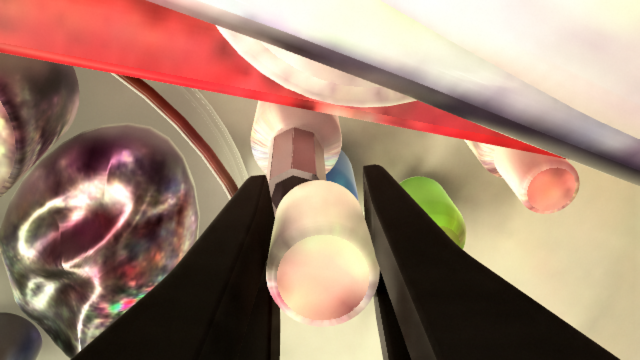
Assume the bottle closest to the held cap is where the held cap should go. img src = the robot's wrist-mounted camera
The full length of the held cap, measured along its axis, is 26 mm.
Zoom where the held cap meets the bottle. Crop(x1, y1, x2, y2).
crop(190, 100, 450, 360)
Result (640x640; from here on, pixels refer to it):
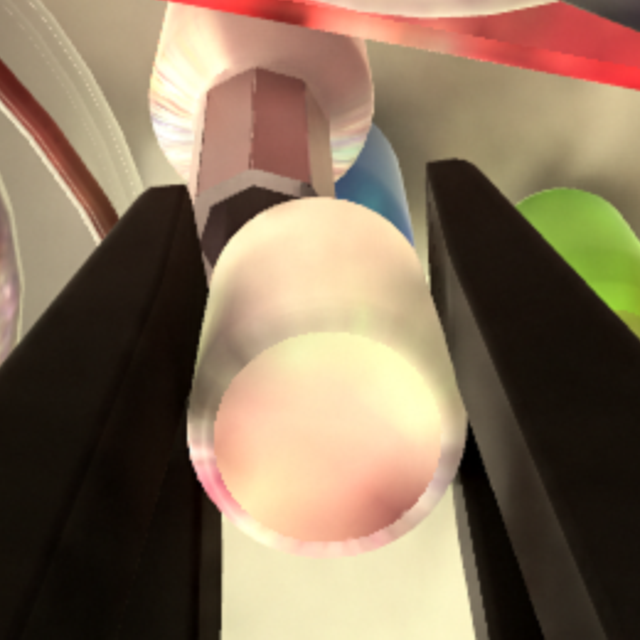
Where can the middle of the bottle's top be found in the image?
(259, 240)
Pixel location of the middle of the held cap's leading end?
(317, 297)
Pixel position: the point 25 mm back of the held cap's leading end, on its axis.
(327, 432)
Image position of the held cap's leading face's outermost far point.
(319, 398)
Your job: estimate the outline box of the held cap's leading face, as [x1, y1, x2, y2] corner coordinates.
[209, 192, 426, 398]
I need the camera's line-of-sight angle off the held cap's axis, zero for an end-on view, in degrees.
19 deg
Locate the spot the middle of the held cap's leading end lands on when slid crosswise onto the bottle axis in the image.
(259, 275)
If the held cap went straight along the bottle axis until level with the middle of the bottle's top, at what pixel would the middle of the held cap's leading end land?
(315, 262)
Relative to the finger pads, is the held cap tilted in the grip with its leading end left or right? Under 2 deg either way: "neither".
neither
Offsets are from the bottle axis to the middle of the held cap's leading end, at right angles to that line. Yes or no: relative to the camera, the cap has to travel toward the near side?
Yes
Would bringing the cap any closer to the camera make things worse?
No
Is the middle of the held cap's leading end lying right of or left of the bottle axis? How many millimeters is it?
Right, 4.5 mm
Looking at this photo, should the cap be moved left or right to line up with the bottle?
It should be moved left.
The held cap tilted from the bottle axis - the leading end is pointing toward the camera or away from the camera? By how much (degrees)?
Away, 11 deg
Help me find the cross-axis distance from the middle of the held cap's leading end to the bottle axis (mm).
4.9 mm
